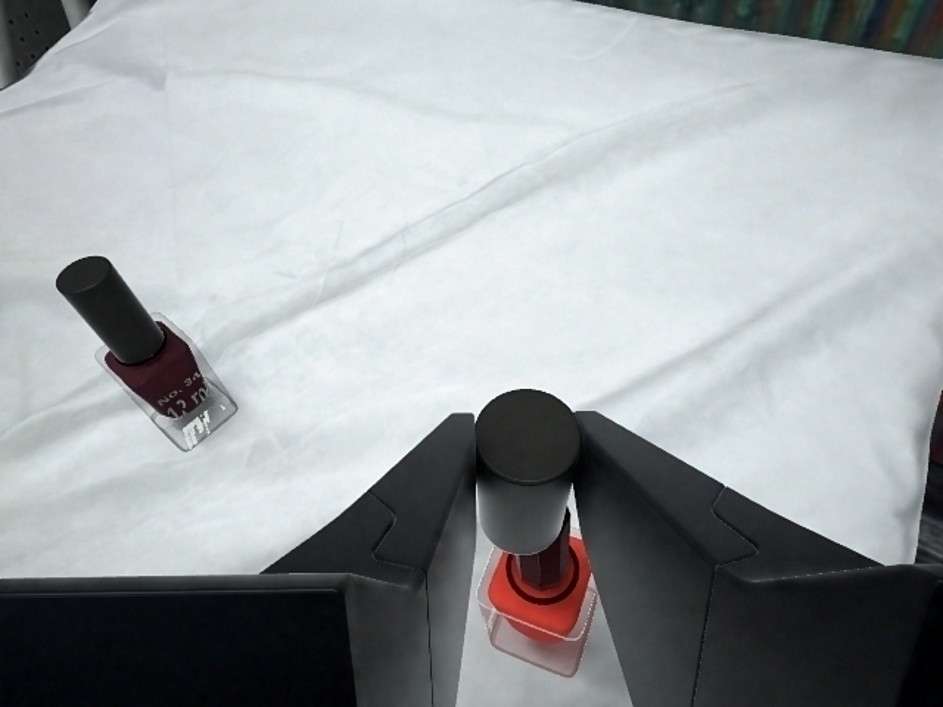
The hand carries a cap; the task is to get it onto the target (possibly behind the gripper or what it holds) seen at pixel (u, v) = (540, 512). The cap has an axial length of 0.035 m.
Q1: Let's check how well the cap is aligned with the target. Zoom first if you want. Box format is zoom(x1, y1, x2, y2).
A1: zoom(430, 360, 690, 620)
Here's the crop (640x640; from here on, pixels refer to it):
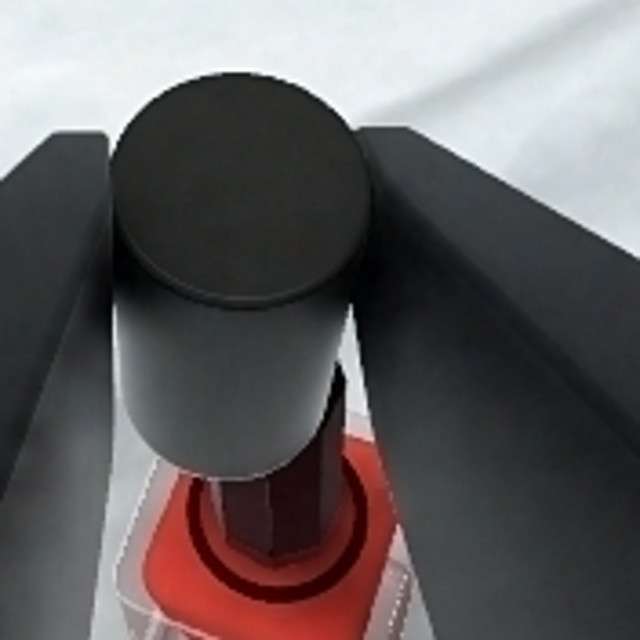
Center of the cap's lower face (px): [223, 378]
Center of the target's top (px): [271, 375]
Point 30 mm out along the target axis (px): [264, 192]
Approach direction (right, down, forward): [0.10, 0.63, 0.77]
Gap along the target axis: 6.2 mm
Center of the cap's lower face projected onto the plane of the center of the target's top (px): [226, 410]
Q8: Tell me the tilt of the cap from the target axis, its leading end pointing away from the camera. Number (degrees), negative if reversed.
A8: 4
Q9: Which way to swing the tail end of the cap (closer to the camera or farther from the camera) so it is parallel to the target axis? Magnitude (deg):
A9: 4° farther
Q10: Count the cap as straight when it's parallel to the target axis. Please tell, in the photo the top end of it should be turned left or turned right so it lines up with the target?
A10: left
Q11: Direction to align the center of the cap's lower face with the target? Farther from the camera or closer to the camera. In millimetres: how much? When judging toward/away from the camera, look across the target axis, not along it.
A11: 2.9 mm farther
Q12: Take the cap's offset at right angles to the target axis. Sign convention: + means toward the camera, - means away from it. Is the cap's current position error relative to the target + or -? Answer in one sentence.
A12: The error is +.
